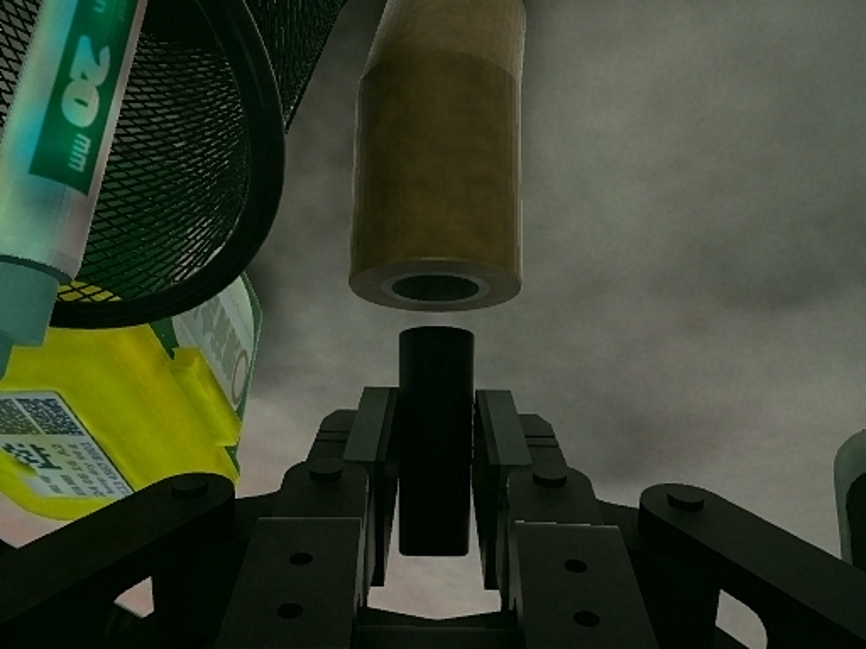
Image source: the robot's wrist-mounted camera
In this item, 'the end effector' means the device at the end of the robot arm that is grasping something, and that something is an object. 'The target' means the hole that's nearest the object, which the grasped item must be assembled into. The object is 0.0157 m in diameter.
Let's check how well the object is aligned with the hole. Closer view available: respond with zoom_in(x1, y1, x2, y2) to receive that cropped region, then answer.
zoom_in(230, 130, 650, 550)
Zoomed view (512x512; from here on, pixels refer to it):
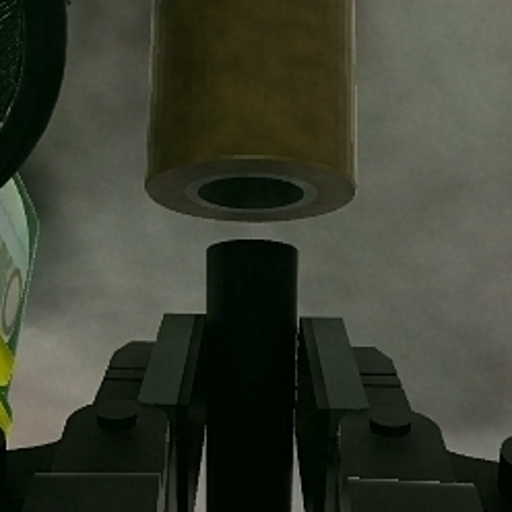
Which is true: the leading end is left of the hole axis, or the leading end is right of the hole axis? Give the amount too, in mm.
right, 0.4 mm
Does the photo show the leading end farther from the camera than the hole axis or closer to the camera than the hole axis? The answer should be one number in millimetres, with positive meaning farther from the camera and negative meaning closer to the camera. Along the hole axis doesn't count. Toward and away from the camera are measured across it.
9.7
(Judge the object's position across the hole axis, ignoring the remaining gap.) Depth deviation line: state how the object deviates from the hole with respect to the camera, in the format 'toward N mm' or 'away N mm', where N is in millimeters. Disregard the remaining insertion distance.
away 9.7 mm
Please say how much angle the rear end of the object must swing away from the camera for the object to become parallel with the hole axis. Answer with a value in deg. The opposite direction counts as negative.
0
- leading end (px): (252, 250)
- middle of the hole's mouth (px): (250, 193)
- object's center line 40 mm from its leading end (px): (248, 496)
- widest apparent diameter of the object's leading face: 93 px
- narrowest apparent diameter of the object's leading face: 23 px
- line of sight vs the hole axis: 73°
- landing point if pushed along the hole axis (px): (253, 211)
